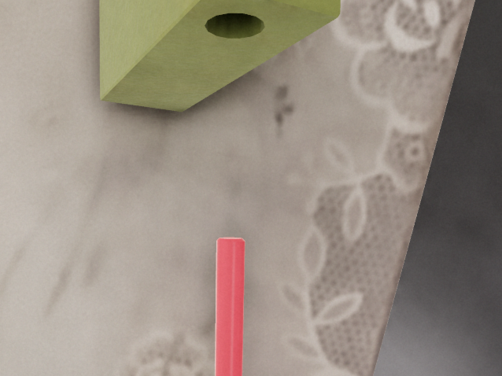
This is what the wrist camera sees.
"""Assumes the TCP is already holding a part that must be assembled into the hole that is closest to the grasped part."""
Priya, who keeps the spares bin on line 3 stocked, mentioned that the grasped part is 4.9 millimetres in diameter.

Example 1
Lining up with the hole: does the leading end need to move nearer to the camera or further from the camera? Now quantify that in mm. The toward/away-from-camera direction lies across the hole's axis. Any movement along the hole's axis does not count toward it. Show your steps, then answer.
Leading end at (230, 238), hole at (234, 26)
Gap along the axis ≈ 33.6 mm
Pushed straight in, it lands at (233, 35)
Its miss has a component of 8.6 px further from the camera
Scale that way ≈ 2.55 px/mm
Offset = 8.6 / 2.55 = 3.4 mm
So: 3.4 mm nearer
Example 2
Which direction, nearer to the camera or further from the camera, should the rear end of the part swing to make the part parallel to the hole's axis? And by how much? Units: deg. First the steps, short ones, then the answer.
Leading end at (230, 238)
20 mm back along its center line: (229, 351)
If it were straight, that would be at (229, 354)
The difference has a component of 2.1 px further from the camera
At about 1.02 px/mm, that's 2.1 / 1.02 = 2.1 mm
Its rear end leans asin(2.1 / 20) = 6° that way, so its leading end points nearer to the camera
So: 6° nearer
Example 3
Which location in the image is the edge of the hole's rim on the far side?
(234, 38)
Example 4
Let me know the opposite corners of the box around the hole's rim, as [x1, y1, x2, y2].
[205, 13, 264, 38]
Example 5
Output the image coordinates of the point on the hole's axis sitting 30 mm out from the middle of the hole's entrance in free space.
(232, 215)
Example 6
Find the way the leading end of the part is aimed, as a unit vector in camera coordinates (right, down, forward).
[0.01, -0.99, -0.17]
